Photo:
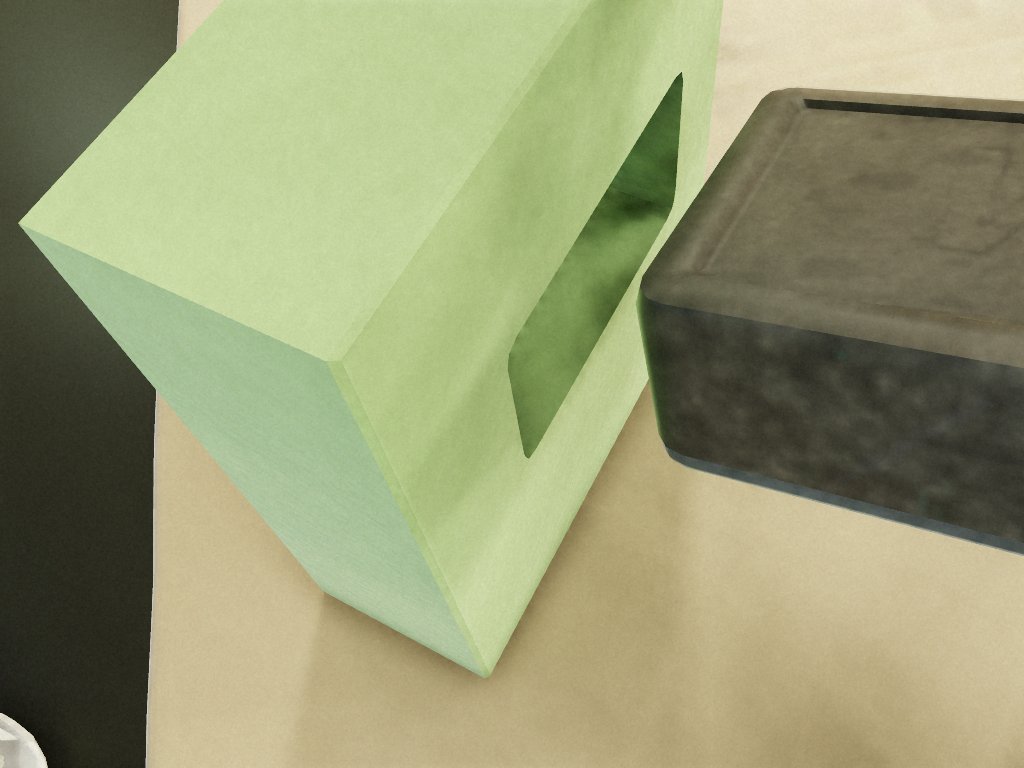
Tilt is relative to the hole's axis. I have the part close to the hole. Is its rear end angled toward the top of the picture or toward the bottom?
Top
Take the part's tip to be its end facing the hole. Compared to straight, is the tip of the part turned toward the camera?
No
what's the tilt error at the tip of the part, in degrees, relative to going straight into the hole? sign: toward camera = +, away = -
-10°
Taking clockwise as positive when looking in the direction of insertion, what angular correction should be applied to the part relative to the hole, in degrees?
-12°
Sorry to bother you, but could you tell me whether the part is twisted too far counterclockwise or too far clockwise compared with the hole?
Clockwise
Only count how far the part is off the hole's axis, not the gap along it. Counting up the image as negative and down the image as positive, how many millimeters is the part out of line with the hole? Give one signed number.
-6 mm
